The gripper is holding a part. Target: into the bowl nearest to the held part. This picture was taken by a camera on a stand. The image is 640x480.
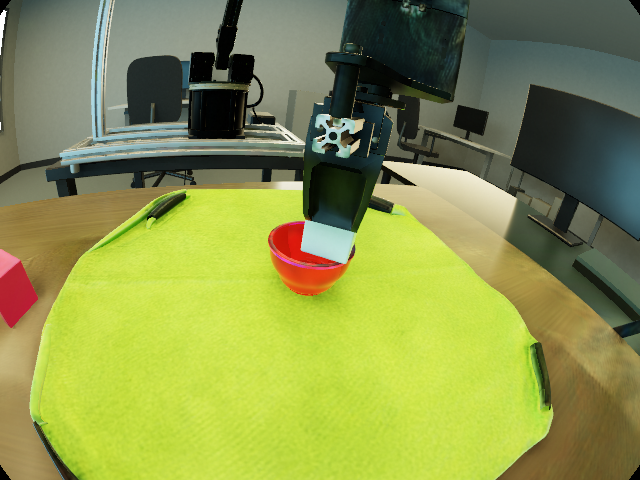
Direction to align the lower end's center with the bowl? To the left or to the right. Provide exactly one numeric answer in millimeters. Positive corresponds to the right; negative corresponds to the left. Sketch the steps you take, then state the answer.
Lower end at [328, 246], bowl at [312, 240]
Gap along the axis ≈ 1.0 mm
Pushed straight in, it lands at [328, 248]
Its miss has a component of 17.3 px to the right
Scale that way ≈ 1.9 px/mm
Offset = 17.3 / 1.9 = 9.1 mm
So: -9.1
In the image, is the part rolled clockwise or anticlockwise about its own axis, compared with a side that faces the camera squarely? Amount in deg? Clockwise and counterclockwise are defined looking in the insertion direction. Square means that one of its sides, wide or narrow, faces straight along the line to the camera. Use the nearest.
8 deg clockwise
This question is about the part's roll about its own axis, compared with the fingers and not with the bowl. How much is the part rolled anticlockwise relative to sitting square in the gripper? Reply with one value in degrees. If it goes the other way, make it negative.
-1
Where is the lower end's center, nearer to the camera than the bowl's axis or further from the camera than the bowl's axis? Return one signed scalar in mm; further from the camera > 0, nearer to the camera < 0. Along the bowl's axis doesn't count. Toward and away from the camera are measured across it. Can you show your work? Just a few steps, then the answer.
Lower end at [328, 246], bowl at [312, 240]
Gap along the axis ≈ 1.0 mm
Pushed straight in, it lands at [328, 248]
Its miss has a component of 5.3 px nearer to the camera
Scale that way ≈ 0.96 px/mm
Offset = 5.3 / 0.96 = 5.5 mm
So: -5.5
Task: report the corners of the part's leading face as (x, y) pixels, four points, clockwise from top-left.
[314, 230], [354, 242], [345, 265], [299, 251]
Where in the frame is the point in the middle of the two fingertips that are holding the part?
[340, 213]
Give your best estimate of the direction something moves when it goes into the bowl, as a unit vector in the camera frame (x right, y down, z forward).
[-0.14, 0.86, 0.49]
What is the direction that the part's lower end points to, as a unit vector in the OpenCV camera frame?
[-0.17, 0.85, 0.50]
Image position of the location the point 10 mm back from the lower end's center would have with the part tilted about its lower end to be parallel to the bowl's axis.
[332, 229]
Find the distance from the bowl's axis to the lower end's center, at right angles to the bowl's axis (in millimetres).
10.6
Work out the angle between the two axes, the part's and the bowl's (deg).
2
